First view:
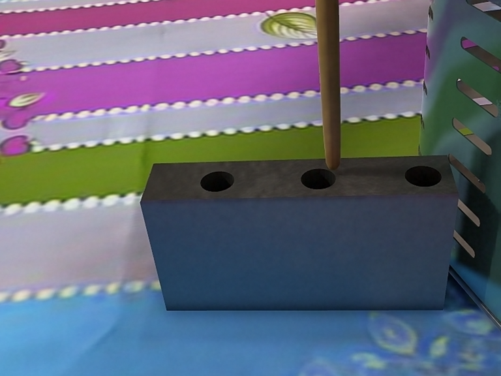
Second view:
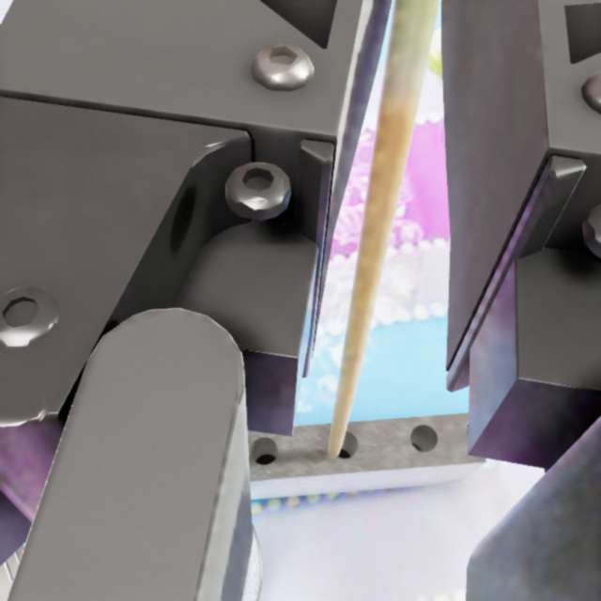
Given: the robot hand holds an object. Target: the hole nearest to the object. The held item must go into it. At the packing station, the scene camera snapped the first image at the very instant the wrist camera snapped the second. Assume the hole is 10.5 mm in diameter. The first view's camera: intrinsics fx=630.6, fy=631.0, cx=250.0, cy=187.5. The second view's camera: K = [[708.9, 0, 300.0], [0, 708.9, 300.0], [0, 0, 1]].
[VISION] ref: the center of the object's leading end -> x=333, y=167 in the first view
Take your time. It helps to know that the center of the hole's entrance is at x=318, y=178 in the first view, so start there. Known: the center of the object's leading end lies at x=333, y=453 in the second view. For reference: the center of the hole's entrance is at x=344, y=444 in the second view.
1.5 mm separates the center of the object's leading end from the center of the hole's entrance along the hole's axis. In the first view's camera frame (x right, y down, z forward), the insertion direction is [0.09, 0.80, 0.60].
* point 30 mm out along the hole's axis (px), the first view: x=315, y=90
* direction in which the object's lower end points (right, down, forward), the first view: [0.11, 0.71, 0.69]
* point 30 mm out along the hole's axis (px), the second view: x=350, y=426
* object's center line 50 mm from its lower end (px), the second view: x=342, y=402
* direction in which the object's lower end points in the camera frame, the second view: [-0.02, 0.51, 0.86]
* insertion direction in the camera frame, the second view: [-0.01, 0.40, 0.92]
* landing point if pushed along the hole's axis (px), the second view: x=333, y=454
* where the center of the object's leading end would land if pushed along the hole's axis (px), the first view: x=333, y=171
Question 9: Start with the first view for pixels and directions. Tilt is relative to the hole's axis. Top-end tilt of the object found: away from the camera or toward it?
The top end is tilted 7° toward the camera.
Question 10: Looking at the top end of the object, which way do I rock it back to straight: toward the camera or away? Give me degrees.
Away from the camera, 7°
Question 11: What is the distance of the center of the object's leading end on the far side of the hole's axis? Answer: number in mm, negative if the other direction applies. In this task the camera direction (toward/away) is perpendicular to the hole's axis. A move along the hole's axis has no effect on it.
+3.4
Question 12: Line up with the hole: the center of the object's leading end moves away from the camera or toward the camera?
toward
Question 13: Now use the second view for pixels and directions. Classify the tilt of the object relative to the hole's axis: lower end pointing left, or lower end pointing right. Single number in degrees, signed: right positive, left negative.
0
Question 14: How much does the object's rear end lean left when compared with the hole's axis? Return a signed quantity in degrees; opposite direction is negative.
0
